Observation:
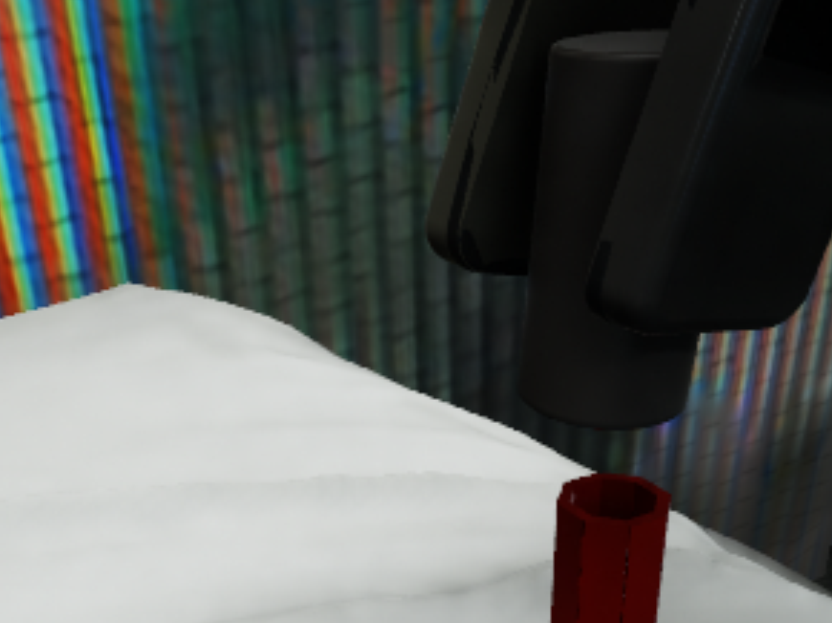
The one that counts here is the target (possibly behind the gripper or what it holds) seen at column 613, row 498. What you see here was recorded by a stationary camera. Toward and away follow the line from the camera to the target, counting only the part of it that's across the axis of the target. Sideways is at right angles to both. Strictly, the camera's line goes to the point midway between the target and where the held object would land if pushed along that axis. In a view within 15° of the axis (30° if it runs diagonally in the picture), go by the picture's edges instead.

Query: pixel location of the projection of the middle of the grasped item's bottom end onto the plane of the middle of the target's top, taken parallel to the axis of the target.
(590, 518)
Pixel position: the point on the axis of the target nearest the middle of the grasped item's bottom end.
(623, 377)
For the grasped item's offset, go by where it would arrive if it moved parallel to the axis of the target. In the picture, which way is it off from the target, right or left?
left
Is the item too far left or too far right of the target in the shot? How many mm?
Left, 2.3 mm
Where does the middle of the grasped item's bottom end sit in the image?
(599, 395)
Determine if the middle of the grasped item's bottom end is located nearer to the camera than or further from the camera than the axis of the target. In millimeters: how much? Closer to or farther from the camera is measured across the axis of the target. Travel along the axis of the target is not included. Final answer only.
nearer, 4.9 mm
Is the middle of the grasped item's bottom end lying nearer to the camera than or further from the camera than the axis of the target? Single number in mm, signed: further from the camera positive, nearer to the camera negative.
-4.9
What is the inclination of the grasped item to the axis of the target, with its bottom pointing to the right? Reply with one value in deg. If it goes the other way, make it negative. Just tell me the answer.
-3
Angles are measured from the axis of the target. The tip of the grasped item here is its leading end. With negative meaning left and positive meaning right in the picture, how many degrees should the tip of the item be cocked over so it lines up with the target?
3°
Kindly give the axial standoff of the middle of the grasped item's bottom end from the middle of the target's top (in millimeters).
15.2 mm
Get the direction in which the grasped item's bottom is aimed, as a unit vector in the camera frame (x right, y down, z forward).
[0.06, 0.87, 0.49]
